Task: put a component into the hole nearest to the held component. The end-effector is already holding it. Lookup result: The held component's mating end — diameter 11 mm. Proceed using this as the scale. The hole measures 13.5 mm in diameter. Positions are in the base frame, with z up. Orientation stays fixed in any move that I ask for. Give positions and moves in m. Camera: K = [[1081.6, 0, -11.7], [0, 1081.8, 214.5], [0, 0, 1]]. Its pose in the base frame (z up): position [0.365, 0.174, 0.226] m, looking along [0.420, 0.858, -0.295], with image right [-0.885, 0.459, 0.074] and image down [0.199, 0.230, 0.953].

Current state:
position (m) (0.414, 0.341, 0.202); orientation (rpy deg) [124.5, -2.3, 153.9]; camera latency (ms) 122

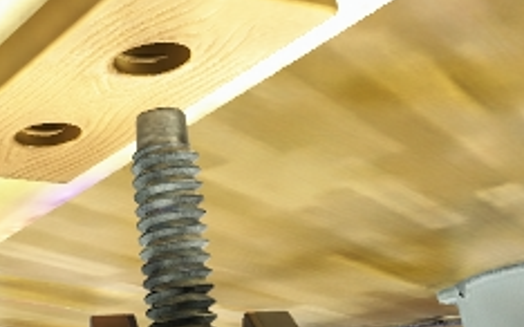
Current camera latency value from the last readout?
122 ms
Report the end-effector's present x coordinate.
0.414
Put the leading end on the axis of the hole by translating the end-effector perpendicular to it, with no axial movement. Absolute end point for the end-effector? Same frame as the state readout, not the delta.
(0.415, 0.343, 0.202)
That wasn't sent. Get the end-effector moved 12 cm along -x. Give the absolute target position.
(0.294, 0.341, 0.202)
